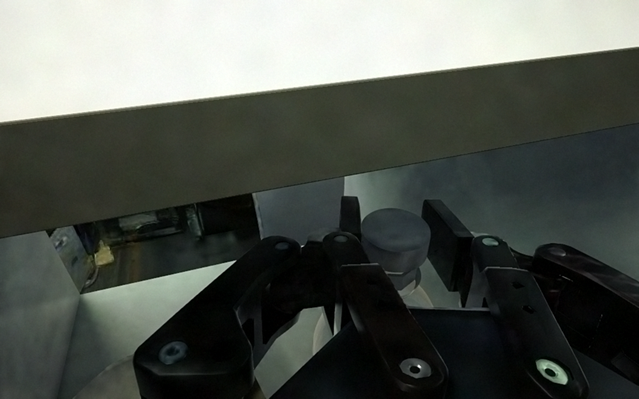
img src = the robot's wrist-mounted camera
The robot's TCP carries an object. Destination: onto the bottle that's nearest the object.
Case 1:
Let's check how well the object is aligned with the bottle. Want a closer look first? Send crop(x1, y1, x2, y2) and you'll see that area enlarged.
crop(340, 190, 440, 290)
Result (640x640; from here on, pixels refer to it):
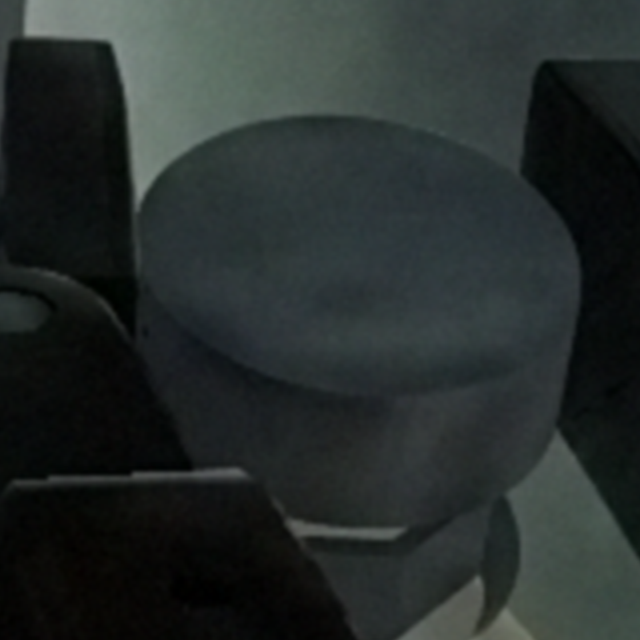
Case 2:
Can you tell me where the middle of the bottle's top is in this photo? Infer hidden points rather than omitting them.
[318, 432]
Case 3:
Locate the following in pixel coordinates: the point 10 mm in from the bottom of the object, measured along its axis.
[353, 256]
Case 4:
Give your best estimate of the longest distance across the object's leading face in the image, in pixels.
440 px
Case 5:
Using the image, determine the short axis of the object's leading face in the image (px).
286 px
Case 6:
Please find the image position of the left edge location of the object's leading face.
[123, 343]
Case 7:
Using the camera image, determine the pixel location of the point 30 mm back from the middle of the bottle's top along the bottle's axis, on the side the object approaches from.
[367, 45]
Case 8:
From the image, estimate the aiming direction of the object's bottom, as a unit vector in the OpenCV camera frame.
[0.01, 0.82, 0.58]
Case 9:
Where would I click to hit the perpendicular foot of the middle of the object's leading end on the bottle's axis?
[320, 417]
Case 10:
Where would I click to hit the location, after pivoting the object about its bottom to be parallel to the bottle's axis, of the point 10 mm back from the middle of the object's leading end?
[353, 256]
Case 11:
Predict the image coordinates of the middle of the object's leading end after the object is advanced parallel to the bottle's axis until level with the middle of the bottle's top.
[335, 390]
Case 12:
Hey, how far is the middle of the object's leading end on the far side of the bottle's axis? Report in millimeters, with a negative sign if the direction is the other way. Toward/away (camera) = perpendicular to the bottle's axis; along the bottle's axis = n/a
4.1
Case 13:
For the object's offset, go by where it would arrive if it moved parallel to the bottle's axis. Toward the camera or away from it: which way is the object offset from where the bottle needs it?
Away
